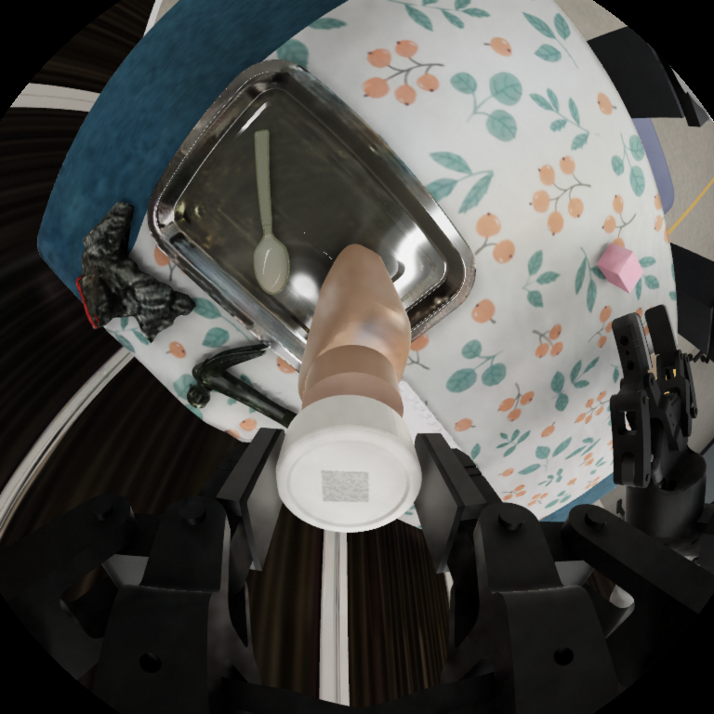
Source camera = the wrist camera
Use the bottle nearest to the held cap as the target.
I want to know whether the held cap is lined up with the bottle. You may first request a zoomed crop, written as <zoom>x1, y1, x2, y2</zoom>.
<zoom>240, 330, 450, 540</zoom>
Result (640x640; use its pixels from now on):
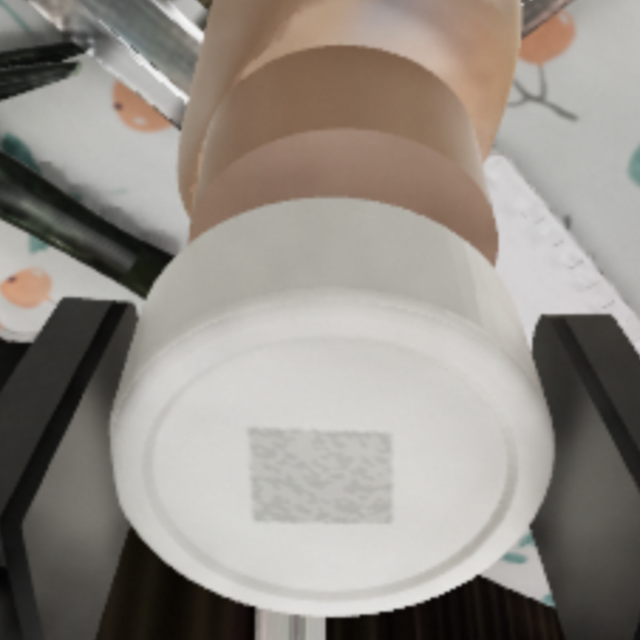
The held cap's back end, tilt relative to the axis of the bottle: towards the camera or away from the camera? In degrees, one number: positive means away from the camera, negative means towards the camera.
-13
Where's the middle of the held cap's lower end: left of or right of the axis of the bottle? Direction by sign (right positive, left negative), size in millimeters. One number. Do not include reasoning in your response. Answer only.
-1.7
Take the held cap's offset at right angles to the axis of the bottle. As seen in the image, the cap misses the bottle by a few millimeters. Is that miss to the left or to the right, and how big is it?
To the left, 1.7 mm
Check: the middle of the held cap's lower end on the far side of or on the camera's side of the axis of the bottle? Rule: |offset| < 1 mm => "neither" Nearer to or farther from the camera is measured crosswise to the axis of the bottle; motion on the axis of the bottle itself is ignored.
far side
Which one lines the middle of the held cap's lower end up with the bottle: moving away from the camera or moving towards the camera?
towards
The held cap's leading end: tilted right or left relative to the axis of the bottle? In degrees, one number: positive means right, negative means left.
0
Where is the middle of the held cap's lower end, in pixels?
[329, 370]
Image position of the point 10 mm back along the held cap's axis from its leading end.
[330, 431]
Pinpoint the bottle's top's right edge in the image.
[500, 254]
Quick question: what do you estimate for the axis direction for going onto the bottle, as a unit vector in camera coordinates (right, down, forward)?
[-0.03, -0.52, 0.85]
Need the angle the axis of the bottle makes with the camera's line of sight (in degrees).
43
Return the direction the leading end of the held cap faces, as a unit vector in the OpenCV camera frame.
[-0.03, -0.32, 0.95]
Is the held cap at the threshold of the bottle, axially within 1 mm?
no
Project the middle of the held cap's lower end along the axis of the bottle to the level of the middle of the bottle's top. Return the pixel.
[329, 267]
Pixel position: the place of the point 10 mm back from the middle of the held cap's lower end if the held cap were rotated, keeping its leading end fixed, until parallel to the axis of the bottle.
[330, 446]
